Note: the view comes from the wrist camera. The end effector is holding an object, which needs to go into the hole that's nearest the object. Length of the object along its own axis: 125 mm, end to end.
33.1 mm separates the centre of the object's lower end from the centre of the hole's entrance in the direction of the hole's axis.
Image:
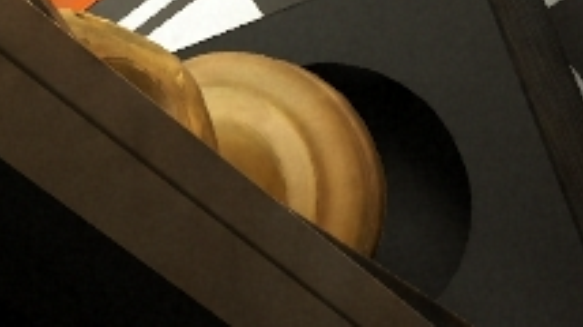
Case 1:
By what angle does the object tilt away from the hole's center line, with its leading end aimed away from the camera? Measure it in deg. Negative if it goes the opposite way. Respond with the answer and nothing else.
0
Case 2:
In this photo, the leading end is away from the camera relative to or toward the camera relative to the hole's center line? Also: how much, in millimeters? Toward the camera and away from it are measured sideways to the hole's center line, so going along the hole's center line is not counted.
Toward, 0.1 mm
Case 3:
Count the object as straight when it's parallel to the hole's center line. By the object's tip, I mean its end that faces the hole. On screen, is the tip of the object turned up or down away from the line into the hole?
down
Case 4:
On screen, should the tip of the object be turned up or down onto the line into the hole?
up
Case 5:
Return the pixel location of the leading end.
[249, 196]
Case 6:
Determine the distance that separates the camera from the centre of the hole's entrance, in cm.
23.3 cm
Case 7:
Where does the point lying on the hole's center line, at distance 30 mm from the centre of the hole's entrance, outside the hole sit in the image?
[256, 197]
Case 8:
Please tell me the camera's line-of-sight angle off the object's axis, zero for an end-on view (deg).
21 degrees
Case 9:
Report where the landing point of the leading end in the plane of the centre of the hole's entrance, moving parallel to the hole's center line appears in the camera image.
[331, 198]
